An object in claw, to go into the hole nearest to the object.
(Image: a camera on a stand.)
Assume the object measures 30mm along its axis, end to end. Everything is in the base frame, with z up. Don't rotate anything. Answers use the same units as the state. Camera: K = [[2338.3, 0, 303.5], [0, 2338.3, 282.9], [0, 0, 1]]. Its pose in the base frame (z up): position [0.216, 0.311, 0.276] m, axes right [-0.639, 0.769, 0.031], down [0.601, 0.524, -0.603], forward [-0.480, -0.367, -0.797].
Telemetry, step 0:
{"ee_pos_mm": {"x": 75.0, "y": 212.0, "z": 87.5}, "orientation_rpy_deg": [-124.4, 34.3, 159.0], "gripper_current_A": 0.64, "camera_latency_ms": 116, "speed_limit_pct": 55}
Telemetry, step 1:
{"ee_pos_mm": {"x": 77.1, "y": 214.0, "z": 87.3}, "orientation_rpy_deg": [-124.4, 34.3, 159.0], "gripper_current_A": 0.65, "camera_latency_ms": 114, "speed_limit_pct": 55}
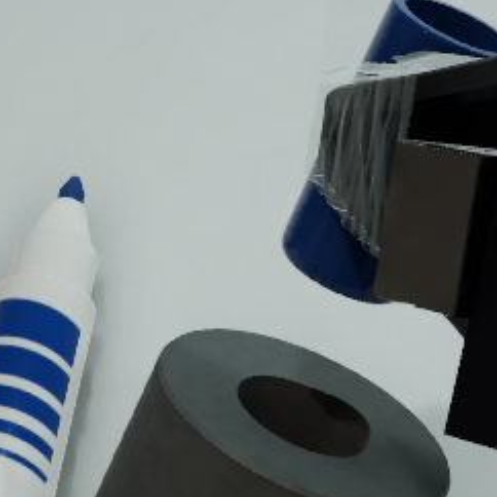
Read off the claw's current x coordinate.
77.1 mm

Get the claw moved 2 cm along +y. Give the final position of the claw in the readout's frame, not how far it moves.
{"x": 77.1, "y": 234.0, "z": 87.3}

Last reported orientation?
[-124.4, 34.3, 159.0]

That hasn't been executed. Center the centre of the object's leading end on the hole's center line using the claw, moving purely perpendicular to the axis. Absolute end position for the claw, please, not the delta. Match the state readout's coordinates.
{"x": 72.6, "y": 215.3, "z": 84.0}

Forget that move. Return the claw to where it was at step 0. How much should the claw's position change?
{"x": -2.1, "y": -2.0, "z": 0.2}
